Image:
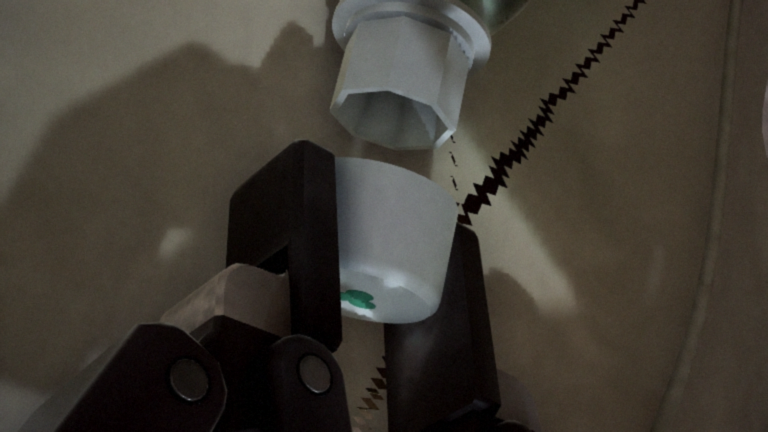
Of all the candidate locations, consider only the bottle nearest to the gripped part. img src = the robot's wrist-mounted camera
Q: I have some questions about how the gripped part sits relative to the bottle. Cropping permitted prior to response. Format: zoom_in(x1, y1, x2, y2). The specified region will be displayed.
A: zoom_in(220, 30, 550, 360)
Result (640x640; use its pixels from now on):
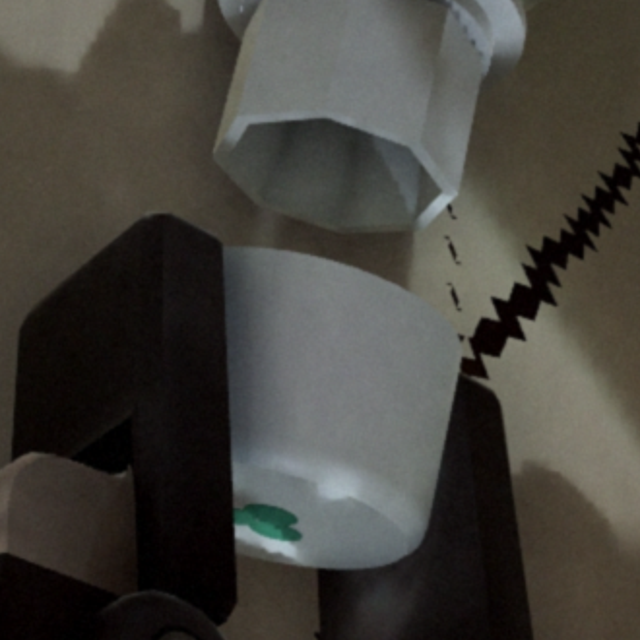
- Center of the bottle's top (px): (332, 176)
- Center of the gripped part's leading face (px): (303, 325)
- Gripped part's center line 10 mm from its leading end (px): (279, 423)
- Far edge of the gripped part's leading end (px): (290, 382)
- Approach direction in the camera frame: [0.21, -0.90, 0.38]
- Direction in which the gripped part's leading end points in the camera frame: [0.21, -0.90, 0.38]
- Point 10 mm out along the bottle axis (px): (311, 265)
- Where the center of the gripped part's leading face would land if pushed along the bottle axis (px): (341, 165)
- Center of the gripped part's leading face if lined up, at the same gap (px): (295, 334)
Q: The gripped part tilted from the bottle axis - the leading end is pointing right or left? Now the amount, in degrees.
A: 0°
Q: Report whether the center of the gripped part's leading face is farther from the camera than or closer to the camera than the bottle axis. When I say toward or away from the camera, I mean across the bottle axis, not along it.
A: Closer
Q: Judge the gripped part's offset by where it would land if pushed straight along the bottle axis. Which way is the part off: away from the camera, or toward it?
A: toward
